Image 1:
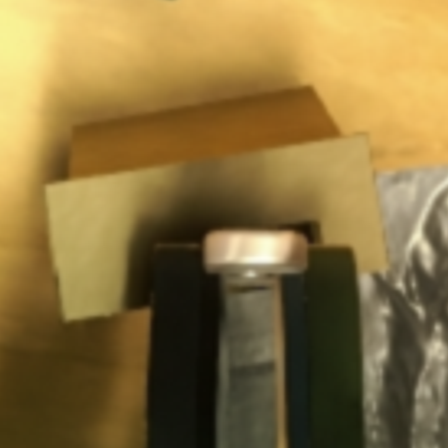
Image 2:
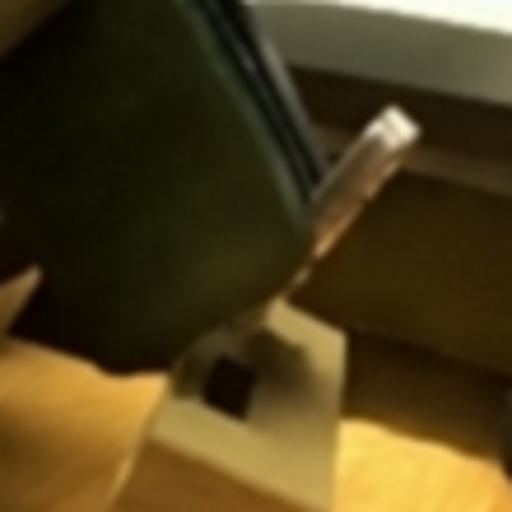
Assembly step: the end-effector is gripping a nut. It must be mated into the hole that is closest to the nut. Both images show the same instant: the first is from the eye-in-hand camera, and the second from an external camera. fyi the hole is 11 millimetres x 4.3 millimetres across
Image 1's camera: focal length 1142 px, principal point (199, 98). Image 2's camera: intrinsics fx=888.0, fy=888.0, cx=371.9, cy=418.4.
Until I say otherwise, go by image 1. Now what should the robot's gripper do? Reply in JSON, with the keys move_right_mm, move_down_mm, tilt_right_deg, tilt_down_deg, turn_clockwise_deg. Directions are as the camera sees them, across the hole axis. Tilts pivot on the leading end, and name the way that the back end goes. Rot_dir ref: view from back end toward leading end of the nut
{"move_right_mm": 3.0, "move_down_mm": -2.6, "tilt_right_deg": 0, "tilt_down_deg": 10, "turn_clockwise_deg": -10}

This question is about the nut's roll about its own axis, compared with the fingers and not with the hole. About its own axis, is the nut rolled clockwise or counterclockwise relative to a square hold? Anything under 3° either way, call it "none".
none
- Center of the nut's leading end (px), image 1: (250, 271)
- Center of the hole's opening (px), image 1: (275, 245)
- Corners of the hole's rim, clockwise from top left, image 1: (226, 234), (319, 219), (325, 256), (231, 271)
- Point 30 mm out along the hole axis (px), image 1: (292, 267)
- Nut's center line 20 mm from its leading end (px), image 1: (255, 251)
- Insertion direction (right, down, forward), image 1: [0.02, 0.06, 1.00]
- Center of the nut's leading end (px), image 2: (231, 330)
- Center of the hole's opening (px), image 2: (230, 386)
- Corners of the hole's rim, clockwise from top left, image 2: (218, 351), (258, 372), (244, 425), (198, 403)
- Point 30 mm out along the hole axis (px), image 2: (401, 78)
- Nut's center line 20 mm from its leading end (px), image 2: (372, 159)
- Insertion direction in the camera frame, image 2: [-0.50, 0.77, 0.40]
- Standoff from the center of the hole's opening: 0.35 cm
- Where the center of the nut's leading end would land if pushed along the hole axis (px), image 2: (215, 360)
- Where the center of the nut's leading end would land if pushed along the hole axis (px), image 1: (249, 268)

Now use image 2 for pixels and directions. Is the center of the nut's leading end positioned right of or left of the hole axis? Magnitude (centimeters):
Left, 0.24 cm

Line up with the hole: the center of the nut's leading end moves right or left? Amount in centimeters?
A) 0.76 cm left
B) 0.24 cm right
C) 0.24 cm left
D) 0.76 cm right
B
